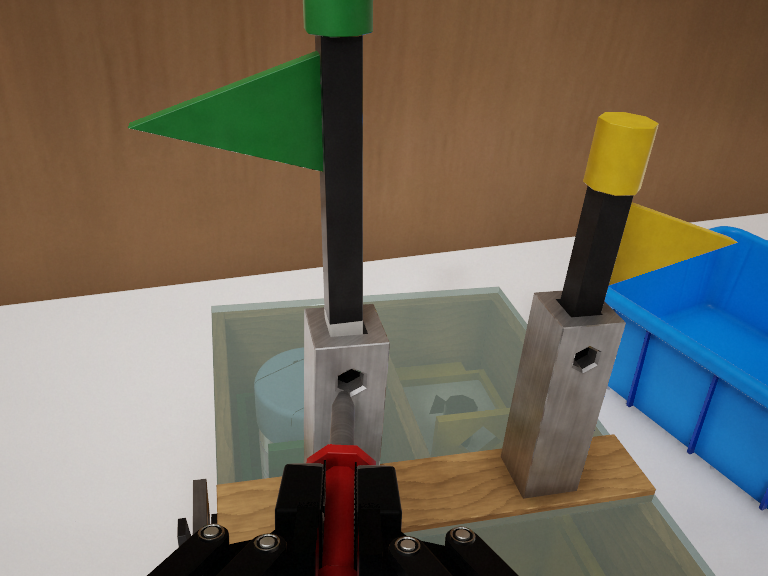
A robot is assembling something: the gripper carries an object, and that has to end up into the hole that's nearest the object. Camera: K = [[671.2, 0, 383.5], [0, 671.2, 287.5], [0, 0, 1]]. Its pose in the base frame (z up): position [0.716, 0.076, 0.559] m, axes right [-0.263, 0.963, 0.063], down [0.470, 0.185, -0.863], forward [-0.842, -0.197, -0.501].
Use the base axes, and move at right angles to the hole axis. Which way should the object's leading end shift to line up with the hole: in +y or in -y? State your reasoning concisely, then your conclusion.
Move right ≈ 2.8 mm, along [-0.46, 0.85, 0.26]
Move away from the camera ≈ -2.7 mm, along [-0.12, 0.23, -0.97]
y: 2.8 × 0.85 + -2.7 × 0.23 = 1.8 mm
So: +y
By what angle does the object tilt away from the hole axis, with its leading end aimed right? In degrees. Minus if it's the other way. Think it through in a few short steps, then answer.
Leading end at (343, 395)
50 mm back along its center line: (337, 552)
If it were straight, that would be at (387, 548)
The difference has a component of 49.0 px left
At about 4.91 px/mm, that's 49.0 / 4.91 = 10.0 mm
Its rear end leans asin(10.0 / 50) = 12° that way, so its leading end points right
So: 12
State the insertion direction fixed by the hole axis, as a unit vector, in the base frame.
[-0.88, -0.48, 0.00]
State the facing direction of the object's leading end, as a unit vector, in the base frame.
[-0.96, -0.29, 0.00]
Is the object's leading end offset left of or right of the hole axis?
Left
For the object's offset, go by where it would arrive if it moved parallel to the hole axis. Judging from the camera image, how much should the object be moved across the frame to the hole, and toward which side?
2.8 mm toward the right
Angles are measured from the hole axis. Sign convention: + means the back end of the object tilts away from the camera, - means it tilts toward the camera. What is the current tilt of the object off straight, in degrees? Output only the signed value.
-3
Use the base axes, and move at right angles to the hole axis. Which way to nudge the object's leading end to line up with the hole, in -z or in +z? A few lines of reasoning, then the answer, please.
Move right ≈ 2.8 mm, along [-0.46, 0.85, 0.26]
Move away from the camera ≈ -2.7 mm, along [-0.12, 0.23, -0.97]
z: 2.8 × 0.26 + -2.7 × -0.97 = 3.3 mm
So: +z
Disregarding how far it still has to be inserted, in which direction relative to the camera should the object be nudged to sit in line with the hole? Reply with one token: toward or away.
toward
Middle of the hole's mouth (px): (351, 382)
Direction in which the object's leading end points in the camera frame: [-0.03, -0.51, 0.86]
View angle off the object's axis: 40°
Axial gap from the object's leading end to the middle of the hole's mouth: 0.9 mm
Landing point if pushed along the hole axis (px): (343, 392)
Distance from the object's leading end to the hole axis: 3.9 mm
